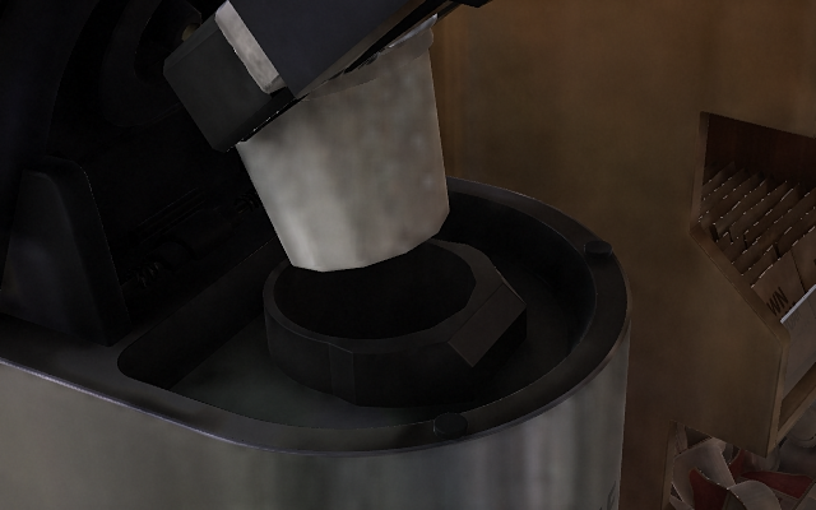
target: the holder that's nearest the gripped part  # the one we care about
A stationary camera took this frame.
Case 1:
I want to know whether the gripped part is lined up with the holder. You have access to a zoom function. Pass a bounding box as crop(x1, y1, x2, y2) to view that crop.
crop(110, 30, 560, 480)
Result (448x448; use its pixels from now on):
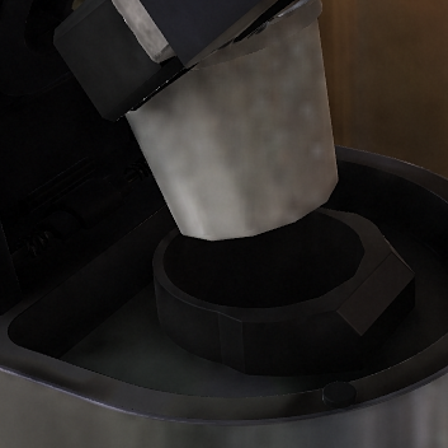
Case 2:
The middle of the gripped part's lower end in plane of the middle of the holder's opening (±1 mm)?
no
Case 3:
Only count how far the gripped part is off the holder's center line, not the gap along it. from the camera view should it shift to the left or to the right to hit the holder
to the right
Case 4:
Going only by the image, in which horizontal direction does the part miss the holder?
Leftward
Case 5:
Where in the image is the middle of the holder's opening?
(263, 254)
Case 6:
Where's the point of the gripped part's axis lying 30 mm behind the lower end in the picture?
(220, 77)
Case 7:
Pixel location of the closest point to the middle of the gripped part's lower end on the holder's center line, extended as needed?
(261, 203)
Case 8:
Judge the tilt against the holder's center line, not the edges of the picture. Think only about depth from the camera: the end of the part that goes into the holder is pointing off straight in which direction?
Toward the camera
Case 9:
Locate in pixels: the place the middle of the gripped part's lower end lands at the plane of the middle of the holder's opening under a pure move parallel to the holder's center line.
(259, 254)
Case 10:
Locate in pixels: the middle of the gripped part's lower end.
(256, 203)
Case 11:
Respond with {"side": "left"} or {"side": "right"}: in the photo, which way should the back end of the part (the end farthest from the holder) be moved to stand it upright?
{"side": "right"}
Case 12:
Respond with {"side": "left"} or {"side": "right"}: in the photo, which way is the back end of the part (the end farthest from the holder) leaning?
{"side": "left"}
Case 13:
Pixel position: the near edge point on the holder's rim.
(267, 310)
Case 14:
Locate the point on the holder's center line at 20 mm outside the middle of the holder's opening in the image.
(259, 176)
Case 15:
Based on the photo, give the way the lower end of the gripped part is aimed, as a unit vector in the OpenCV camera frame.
[0.24, 0.89, 0.39]
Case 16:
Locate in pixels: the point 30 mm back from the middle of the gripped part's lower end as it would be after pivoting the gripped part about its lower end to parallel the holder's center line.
(249, 78)
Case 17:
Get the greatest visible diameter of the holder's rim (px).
199 px
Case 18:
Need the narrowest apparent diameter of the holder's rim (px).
104 px
